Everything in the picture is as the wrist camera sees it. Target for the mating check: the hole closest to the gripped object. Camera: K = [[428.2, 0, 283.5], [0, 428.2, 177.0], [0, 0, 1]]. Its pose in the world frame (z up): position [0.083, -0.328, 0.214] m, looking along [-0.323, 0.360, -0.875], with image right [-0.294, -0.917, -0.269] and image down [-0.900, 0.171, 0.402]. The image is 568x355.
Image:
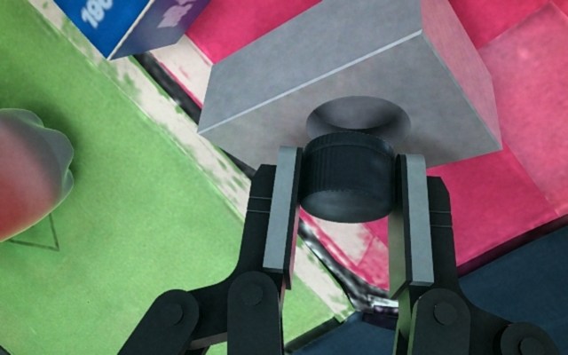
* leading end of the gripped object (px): (348, 154)
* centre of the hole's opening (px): (357, 128)
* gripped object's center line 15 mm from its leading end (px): (346, 199)
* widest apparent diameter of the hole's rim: 105 px
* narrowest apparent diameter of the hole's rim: 59 px
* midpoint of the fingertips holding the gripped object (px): (346, 183)
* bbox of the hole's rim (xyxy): [305, 95, 410, 155]
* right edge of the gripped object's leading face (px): (395, 155)
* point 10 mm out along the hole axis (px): (356, 156)
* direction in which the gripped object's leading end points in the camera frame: [0.10, -0.90, 0.42]
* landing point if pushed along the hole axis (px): (349, 132)
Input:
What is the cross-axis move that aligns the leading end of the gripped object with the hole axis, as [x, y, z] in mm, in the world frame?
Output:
[0.9, -2.9, 1.0]
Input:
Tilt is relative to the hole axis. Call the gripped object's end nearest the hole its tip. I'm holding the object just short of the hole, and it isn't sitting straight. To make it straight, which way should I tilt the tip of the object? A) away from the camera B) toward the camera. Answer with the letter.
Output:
A
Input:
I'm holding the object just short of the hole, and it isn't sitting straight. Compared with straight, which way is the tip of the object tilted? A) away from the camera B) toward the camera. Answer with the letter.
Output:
B
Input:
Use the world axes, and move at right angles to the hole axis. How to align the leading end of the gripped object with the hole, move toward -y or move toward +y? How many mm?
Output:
-y, 2.9 mm
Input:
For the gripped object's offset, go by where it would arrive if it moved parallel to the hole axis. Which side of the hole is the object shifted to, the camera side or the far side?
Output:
The far side, 2.1 mm.
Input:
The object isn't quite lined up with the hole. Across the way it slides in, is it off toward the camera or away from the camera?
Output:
away
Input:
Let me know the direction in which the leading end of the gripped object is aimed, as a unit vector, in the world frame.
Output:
[0.65, -0.10, -0.75]
